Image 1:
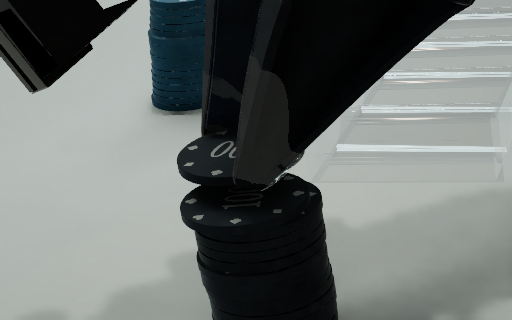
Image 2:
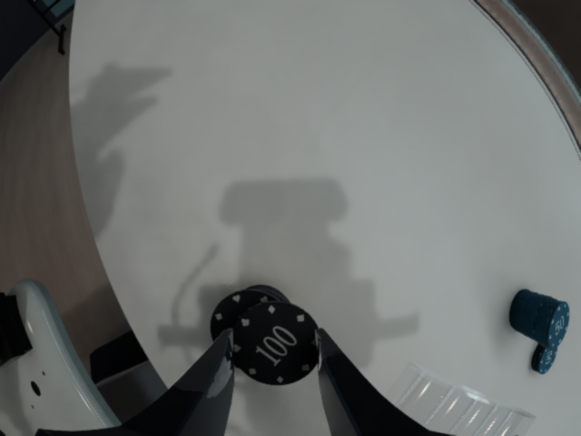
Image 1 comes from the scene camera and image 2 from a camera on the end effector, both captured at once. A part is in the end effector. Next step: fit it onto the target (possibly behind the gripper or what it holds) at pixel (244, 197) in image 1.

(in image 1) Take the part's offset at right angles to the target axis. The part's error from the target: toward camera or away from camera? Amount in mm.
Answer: Away from camera, 12.0 mm.
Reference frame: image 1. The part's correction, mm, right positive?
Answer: -1.1 mm
